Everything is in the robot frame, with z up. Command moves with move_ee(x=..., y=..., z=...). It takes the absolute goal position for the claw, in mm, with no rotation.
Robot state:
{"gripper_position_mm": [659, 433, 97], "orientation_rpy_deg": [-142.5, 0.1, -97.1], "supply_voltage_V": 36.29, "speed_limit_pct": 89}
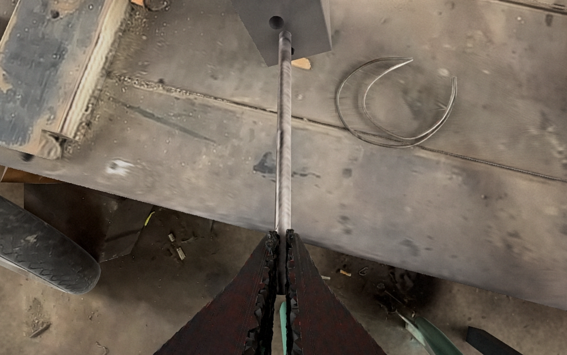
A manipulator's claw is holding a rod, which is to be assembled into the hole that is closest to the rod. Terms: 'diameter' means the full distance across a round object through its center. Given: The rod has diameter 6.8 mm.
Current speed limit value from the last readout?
89%
